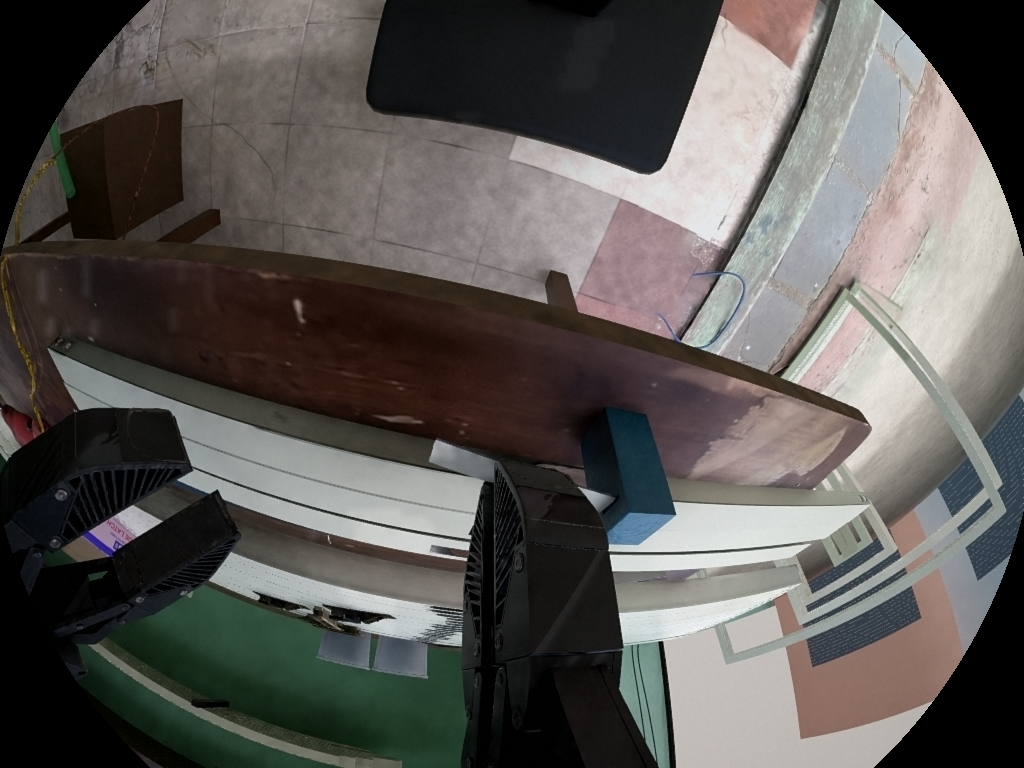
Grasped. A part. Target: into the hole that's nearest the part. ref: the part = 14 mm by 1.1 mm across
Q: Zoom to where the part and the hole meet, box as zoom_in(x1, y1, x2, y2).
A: zoom_in(570, 460, 670, 560)
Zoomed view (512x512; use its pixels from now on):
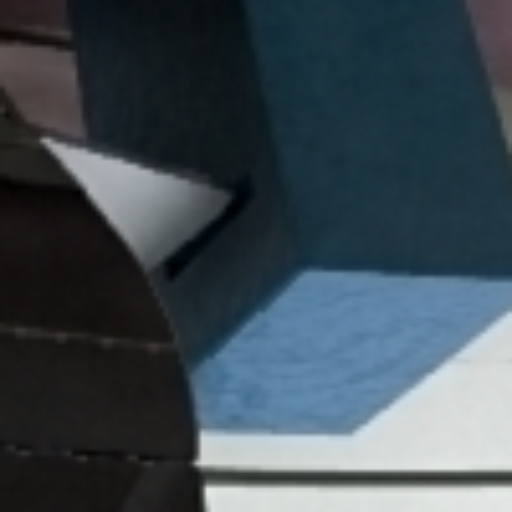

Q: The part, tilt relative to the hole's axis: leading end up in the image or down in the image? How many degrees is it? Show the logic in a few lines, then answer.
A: Leading end at (191, 232)
10 mm back along its center line: (87, 204)
If it were straight, that would be at (82, 222)
The difference has a component of 19.1 px up in the image
At about 12.34 px/mm, that's 19.1 / 12.34 = 1.5 mm
Its tail end leans asin(1.5 / 10) = 9° that way, so its leading end points down in the image
Final answer: Down, 9°

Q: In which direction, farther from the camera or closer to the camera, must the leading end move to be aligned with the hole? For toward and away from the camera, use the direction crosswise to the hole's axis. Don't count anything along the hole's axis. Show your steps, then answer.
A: Leading end at (191, 232), hole at (207, 229)
Gap along the axis ≈ 2.4 mm
Pushed straight in, it lands at (216, 235)
Its miss has a component of 9.6 px closer to the camera
Scale that way ≈ 5.77 px/mm
Offset = 9.6 / 5.77 = 1.7 mm
Final answer: Farther

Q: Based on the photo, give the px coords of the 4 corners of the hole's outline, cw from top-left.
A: (249, 170), (254, 196), (167, 284), (164, 259)

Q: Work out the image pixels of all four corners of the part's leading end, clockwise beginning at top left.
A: (146, 267), (238, 184), (239, 195), (146, 278)

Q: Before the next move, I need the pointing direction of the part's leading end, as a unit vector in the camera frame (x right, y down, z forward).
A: [0.92, 0.35, 0.16]

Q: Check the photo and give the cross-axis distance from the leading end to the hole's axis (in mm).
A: 1.7 mm
